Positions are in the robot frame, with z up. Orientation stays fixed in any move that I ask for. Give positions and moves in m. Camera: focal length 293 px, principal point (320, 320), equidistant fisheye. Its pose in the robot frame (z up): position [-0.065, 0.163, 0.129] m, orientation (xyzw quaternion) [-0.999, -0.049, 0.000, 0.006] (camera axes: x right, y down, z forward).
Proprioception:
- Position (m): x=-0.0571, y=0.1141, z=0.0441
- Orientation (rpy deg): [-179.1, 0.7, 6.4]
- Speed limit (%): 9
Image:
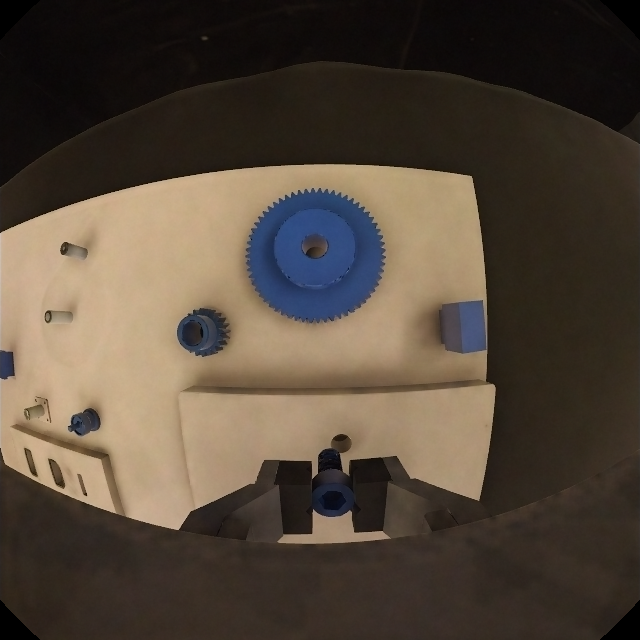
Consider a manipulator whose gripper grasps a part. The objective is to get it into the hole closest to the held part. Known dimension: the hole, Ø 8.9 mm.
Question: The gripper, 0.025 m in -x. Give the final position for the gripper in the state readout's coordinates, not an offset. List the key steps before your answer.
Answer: Now at x=-0.0571, y=0.1141, z=0.0441
Move by x=-0.0250, y=0.0000, z=0.0000
x: -0.0571 - 0.0250 = -0.0821
y: 0.1141 + 0.0000 = 0.1141
z: 0.0441 + 0.0000 = 0.0441
So: x=-0.0821, y=0.1141, z=0.0441
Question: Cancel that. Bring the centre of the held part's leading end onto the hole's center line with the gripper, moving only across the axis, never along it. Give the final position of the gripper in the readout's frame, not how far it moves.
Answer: x=-0.0508, y=0.1106, z=0.0441
